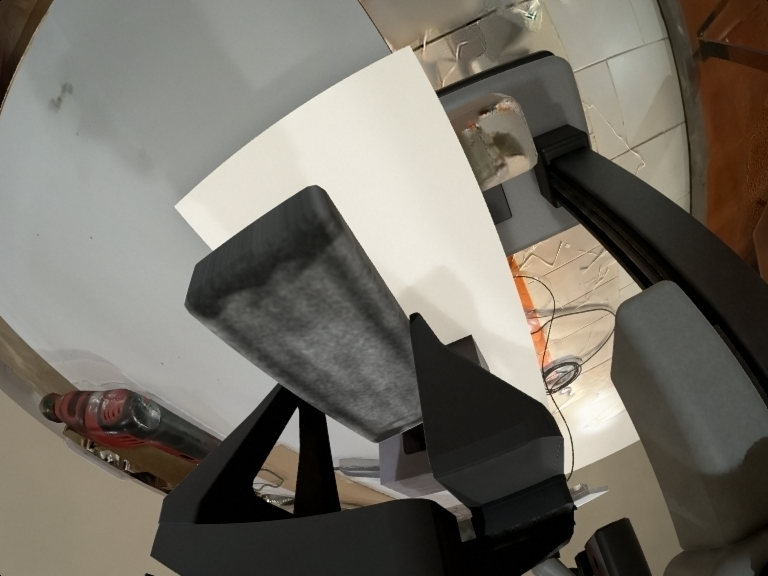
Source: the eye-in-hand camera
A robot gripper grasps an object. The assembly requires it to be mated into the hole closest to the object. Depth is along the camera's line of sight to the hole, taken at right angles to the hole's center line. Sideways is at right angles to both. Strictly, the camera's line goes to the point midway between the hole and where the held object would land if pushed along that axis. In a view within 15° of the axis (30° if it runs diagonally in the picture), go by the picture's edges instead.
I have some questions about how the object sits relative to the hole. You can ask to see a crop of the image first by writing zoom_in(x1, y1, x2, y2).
zoom_in(140, 160, 550, 570)
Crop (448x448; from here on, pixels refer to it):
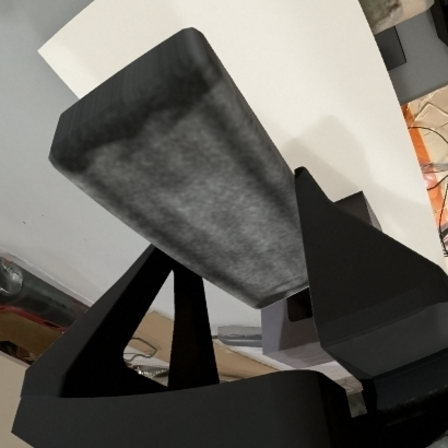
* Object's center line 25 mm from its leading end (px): [273, 253]

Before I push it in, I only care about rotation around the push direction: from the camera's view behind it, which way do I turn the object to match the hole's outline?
Clockwise

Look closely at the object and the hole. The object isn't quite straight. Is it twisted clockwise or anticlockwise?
anticlockwise

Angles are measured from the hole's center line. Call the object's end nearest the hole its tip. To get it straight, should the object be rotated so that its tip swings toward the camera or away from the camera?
Toward the camera

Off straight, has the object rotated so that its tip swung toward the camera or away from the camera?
Away from the camera

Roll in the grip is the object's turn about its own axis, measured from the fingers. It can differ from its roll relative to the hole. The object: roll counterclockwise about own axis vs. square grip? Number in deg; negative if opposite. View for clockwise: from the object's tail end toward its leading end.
7

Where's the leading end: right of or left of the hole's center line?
Left

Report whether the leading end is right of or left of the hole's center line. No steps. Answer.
Left
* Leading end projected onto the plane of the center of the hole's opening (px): [323, 299]
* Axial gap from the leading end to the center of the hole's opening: 34.5 mm
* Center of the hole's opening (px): [327, 294]
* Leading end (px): [295, 274]

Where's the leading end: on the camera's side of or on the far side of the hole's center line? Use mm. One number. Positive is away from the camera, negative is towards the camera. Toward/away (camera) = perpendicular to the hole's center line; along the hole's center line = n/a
-0.7
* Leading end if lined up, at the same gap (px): [299, 268]
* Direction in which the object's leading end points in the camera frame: [0.41, 0.62, 0.66]
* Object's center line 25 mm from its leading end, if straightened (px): [268, 249]
